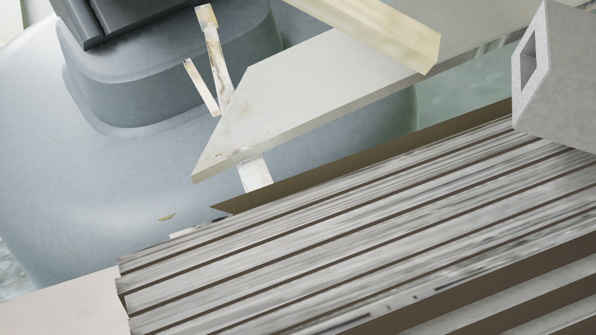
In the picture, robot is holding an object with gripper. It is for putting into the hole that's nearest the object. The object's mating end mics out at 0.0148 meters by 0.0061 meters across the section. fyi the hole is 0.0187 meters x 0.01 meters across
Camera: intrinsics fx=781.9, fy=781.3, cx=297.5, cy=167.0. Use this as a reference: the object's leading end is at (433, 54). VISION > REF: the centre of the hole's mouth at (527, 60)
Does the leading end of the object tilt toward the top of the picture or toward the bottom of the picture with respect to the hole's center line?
Down
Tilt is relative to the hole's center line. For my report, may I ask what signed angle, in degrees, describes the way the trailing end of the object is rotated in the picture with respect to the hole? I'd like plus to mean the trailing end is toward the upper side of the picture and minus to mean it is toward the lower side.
+11°
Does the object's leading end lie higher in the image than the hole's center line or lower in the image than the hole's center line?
Lower
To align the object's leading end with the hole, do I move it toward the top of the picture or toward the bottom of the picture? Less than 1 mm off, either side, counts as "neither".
Up
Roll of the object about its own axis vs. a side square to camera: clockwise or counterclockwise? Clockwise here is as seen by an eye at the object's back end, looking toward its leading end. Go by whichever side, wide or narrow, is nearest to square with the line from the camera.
Clockwise
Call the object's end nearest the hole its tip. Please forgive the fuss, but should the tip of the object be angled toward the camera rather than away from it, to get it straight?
Yes
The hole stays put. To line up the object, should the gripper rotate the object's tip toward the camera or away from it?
Rotate the tip 5° toward the camera.
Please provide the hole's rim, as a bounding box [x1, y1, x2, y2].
[519, 28, 536, 93]
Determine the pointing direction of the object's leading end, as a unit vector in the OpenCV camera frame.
[0.88, 0.44, 0.16]
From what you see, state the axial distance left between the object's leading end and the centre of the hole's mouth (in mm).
27
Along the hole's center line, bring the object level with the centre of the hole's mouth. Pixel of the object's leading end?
(521, 81)
